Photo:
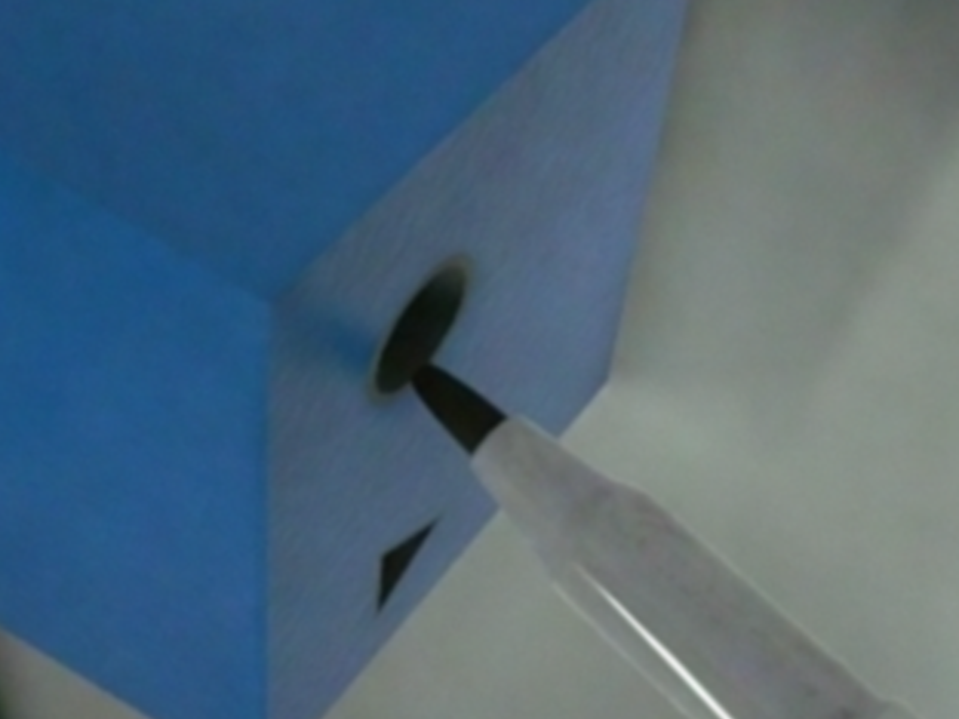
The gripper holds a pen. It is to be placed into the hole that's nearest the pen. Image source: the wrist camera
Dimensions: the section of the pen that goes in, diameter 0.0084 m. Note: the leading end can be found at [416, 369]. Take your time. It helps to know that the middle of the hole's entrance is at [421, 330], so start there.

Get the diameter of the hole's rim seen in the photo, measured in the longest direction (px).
149
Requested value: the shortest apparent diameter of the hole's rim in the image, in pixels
49
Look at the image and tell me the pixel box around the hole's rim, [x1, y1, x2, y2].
[376, 265, 465, 394]
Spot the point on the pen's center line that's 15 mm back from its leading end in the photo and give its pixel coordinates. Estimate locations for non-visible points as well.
[589, 528]
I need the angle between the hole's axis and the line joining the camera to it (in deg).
71
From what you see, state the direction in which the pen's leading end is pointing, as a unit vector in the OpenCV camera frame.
[-0.75, -0.64, 0.14]
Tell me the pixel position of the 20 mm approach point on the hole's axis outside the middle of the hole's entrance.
[700, 489]
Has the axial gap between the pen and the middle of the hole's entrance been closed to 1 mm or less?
Yes
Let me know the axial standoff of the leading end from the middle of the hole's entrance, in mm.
0
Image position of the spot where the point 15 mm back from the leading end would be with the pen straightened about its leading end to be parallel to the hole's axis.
[620, 487]
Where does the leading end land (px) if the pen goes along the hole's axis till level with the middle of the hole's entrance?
[414, 368]
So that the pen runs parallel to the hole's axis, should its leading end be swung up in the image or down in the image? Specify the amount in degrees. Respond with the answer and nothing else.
12° down
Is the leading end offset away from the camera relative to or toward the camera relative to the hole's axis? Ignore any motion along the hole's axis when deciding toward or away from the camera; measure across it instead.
Away
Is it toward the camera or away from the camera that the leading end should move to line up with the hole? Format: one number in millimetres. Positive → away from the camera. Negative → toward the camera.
-3
